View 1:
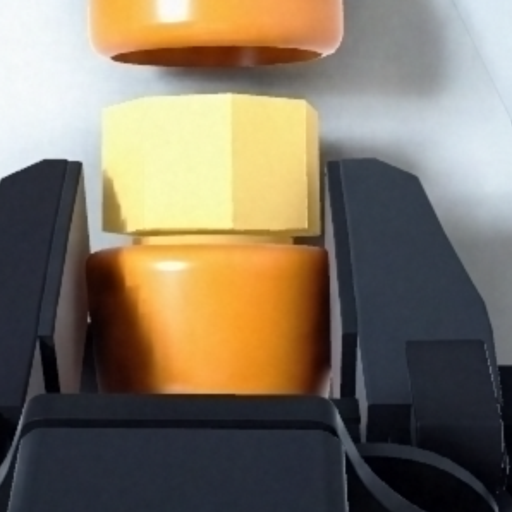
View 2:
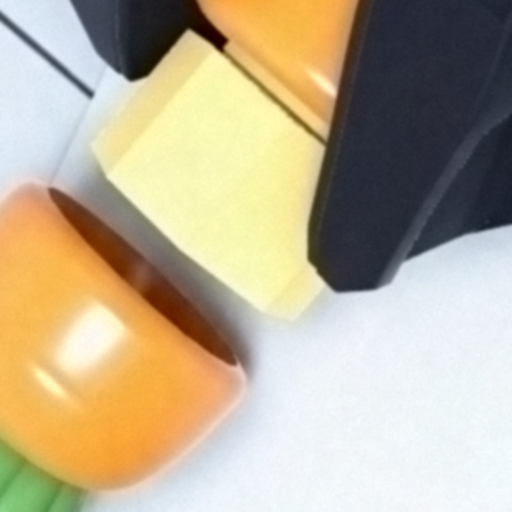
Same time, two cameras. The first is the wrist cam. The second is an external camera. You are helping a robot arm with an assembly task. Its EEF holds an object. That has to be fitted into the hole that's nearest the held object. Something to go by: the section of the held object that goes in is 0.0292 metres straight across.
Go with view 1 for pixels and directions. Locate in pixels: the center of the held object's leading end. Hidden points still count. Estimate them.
[211, 110]
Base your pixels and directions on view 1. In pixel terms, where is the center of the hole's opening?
[215, 56]
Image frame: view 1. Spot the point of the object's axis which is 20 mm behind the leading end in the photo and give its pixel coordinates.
[212, 248]
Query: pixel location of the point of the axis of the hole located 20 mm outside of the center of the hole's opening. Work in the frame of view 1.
[217, 194]
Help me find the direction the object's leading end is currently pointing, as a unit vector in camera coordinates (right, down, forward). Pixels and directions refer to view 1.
[0.00, -0.99, 0.14]
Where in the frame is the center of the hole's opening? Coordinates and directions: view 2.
[144, 277]
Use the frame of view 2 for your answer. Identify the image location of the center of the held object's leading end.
[193, 234]
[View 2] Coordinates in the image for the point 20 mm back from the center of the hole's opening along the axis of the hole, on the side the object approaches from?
[261, 155]
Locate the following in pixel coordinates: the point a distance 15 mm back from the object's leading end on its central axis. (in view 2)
[277, 138]
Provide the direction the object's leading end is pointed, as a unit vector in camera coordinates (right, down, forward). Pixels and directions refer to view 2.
[-0.66, 0.74, 0.14]
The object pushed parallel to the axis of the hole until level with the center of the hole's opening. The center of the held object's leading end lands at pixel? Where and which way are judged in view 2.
[148, 281]
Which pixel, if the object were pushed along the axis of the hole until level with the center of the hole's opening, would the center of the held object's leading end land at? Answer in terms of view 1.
[210, 56]
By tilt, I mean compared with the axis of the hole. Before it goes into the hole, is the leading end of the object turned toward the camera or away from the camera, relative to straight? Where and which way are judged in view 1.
away
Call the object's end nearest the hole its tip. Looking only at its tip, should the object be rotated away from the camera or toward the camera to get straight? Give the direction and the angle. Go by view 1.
Toward the camera, 5°
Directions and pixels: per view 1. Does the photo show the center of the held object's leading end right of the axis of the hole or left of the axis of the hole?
left
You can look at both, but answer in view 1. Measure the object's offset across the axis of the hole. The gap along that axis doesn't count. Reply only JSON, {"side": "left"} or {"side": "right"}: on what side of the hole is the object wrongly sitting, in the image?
{"side": "left"}
